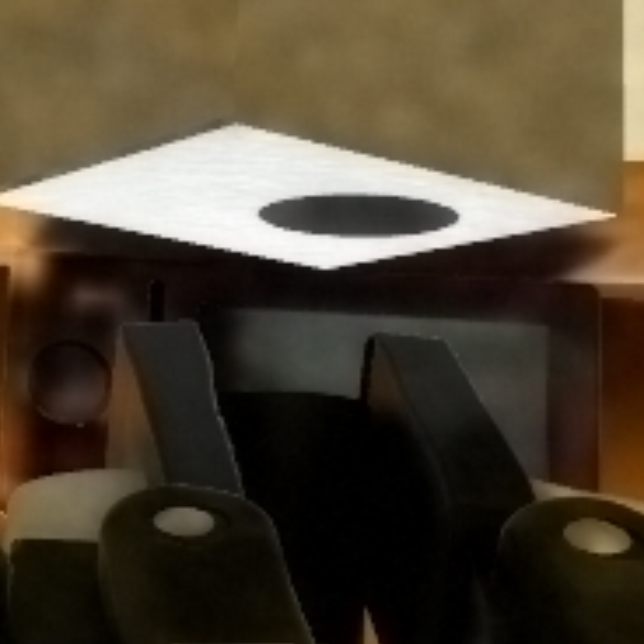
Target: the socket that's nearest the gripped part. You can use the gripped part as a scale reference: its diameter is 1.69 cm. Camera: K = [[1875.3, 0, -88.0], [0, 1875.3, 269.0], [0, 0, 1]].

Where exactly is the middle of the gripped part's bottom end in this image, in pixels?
(276, 405)
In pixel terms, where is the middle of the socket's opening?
(357, 216)
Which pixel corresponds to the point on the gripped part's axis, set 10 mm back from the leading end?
(275, 516)
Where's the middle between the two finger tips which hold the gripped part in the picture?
(272, 421)
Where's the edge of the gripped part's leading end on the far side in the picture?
(277, 420)
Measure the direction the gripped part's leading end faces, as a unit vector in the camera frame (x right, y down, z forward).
[0.05, -0.97, 0.23]
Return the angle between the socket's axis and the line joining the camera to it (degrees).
77 deg
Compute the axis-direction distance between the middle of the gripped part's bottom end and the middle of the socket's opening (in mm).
20.5 mm
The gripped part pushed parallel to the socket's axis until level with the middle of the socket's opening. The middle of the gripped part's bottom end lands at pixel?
(283, 185)
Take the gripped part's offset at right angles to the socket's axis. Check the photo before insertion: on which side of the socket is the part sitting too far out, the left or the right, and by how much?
The left, 7.0 mm
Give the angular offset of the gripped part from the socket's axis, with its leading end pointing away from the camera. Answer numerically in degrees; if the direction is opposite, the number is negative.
+3
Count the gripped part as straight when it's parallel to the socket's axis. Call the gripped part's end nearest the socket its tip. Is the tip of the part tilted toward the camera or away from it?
away
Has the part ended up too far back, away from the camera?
No
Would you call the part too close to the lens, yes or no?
Yes
